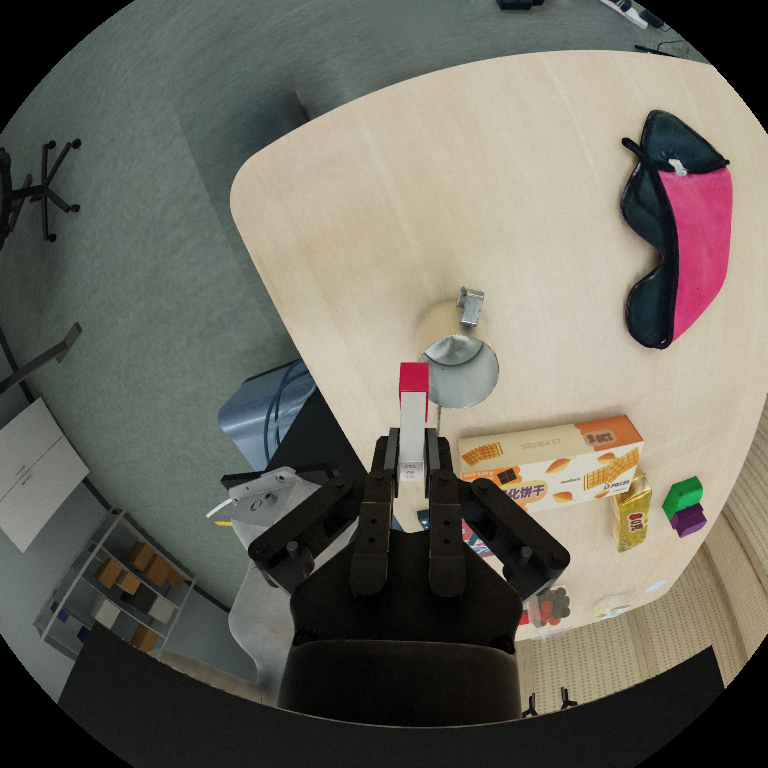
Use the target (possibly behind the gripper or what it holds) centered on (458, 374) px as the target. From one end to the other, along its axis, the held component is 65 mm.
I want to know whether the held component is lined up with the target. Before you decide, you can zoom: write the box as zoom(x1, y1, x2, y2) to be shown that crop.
zoom(300, 280, 540, 520)
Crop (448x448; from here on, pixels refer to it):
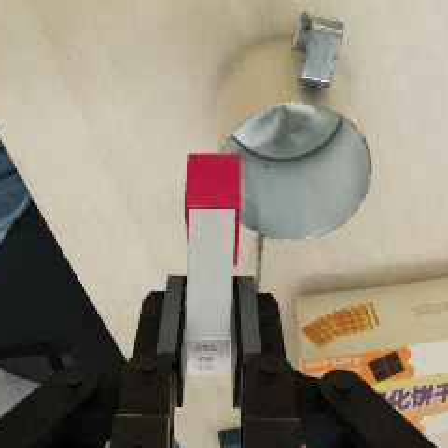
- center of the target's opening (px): (295, 176)
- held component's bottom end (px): (214, 187)
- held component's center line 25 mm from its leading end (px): (212, 247)
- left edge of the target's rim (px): (218, 178)
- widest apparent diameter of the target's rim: 152 px
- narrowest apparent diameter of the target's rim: 134 px
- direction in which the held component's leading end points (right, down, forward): [0.08, -0.81, 0.58]
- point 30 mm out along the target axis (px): (301, 216)
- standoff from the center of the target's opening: 21.2 mm
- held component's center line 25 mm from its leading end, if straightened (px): (210, 224)
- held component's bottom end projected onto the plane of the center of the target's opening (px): (216, 160)
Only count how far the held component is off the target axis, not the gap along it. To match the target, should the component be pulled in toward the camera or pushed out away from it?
Pushed out
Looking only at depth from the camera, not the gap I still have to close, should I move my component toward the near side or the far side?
Toward the far side.
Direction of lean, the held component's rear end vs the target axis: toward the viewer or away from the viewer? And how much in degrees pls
away, 24°
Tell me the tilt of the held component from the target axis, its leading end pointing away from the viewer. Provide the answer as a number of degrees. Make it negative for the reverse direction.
-24
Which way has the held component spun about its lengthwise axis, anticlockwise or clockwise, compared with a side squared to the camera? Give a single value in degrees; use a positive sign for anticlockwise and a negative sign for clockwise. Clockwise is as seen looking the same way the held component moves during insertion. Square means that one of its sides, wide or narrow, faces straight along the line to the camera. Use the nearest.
+2
